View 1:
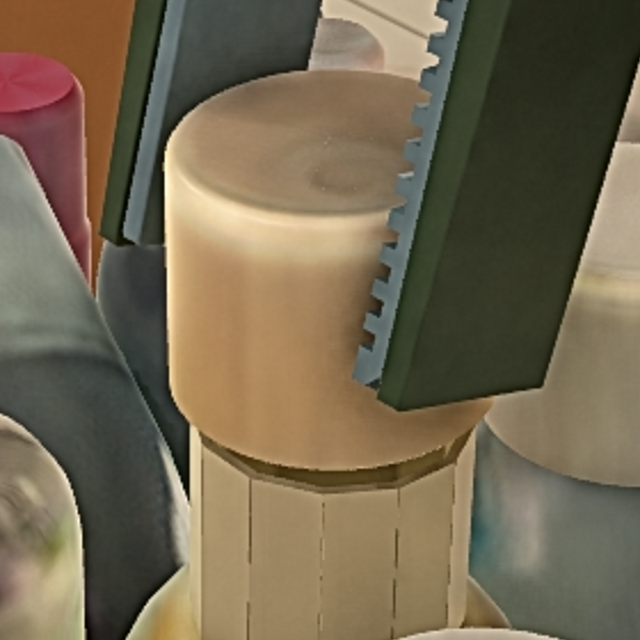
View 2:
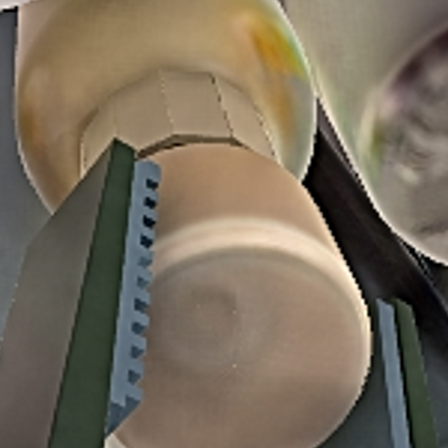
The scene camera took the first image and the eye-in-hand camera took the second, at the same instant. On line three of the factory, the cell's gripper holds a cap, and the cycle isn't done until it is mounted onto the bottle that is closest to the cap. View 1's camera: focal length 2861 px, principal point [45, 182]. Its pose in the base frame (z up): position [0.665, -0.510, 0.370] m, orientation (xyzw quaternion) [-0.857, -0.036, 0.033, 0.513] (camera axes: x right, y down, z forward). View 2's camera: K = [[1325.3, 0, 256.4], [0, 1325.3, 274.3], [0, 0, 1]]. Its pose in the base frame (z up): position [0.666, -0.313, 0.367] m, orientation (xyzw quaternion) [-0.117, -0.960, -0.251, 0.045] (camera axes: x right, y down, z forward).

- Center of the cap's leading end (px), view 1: [334, 376]
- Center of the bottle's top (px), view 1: [333, 413]
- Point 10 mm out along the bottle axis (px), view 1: [335, 342]
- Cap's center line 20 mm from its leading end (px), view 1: [331, 233]
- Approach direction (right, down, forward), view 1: [0.02, 0.88, 0.47]
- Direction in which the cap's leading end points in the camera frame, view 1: [0.07, 0.87, 0.49]
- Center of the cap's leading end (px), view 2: [200, 263]
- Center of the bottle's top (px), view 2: [193, 235]
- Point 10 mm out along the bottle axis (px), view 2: [200, 265]
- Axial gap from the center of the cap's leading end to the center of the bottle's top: 3.2 mm
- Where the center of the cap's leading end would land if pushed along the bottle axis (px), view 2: [198, 253]
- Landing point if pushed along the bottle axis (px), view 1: [333, 398]
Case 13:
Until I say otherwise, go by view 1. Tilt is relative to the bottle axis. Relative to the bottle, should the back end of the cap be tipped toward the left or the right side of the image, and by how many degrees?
Toward the right side, 3 degrees
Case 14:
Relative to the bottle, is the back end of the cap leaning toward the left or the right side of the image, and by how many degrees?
Toward the left side, 3 degrees
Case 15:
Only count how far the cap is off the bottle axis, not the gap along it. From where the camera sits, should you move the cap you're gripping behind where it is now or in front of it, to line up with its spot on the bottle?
In front
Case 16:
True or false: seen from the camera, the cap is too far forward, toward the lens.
False
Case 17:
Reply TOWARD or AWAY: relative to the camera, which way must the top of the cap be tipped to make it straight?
AWAY
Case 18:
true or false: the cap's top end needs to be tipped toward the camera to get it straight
false
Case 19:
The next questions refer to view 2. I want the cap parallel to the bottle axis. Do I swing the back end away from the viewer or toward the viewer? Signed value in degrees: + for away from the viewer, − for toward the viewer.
2
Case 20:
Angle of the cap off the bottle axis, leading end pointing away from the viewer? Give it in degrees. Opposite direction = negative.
2
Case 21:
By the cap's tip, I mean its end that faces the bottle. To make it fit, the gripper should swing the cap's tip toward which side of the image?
Right
